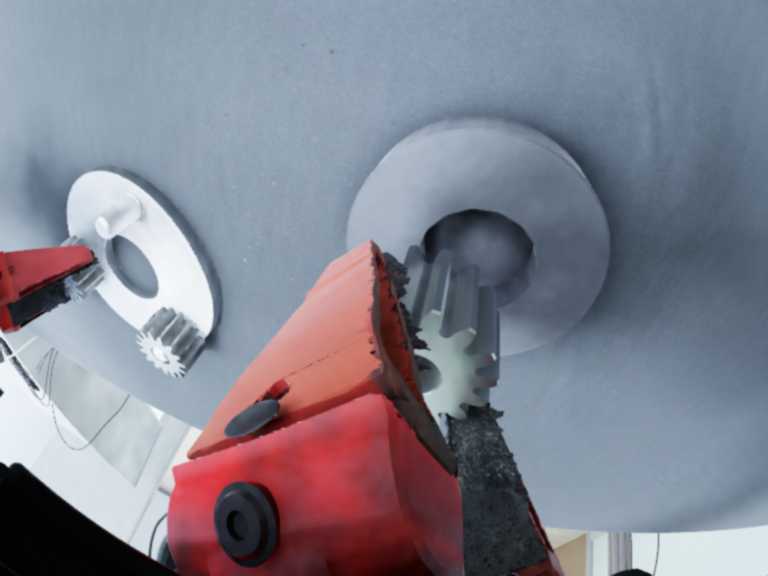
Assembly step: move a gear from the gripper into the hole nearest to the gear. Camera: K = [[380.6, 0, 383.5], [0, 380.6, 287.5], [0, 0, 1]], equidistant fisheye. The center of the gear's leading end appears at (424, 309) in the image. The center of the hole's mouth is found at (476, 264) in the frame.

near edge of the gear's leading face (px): (431, 245)
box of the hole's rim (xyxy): [417, 209, 536, 310]
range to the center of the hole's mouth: 13.8 cm
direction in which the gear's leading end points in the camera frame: [0.23, -0.58, 0.78]
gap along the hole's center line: 33.7 mm
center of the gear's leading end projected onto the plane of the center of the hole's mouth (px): (439, 248)
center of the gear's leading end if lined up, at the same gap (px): (471, 328)
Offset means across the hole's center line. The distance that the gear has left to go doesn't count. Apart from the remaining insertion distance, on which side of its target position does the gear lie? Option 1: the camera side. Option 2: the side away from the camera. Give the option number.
1
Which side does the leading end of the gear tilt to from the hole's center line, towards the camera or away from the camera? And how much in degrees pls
away, 2 degrees
